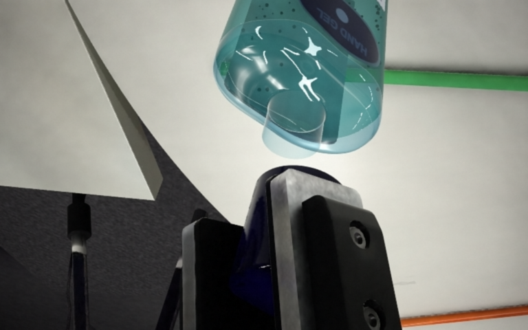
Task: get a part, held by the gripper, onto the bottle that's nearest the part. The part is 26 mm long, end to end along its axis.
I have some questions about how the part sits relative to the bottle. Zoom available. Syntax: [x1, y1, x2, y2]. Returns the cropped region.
[230, 40, 450, 260]
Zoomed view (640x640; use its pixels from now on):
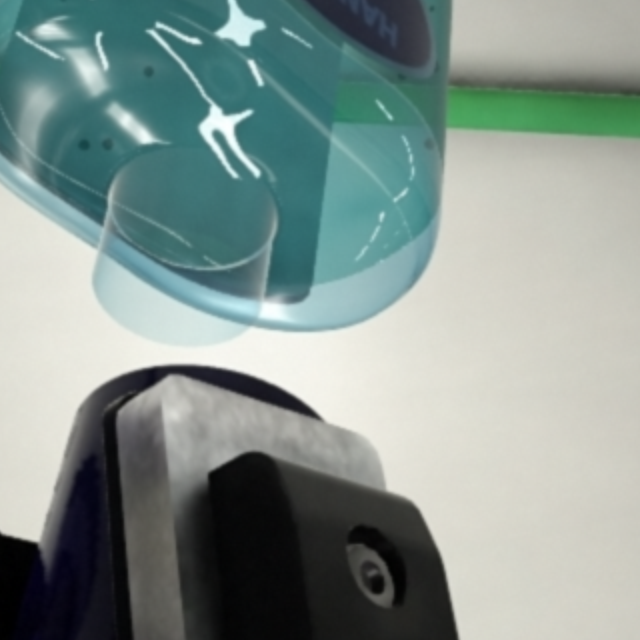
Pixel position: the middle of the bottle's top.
[196, 208]
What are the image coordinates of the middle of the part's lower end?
[207, 452]
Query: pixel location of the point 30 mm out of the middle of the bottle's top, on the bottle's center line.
[141, 476]
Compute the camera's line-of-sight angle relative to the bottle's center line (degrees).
45
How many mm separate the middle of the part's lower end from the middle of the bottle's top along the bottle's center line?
24.9 mm
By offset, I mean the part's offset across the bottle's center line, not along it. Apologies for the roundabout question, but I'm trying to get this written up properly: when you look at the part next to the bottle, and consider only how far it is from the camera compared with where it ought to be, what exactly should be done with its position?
Move it closer to the camera
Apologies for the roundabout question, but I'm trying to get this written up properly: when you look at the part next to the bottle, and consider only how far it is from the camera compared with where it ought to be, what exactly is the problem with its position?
It's too far from the camera
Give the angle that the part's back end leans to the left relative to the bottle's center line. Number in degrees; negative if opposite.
+1
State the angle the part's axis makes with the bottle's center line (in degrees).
1
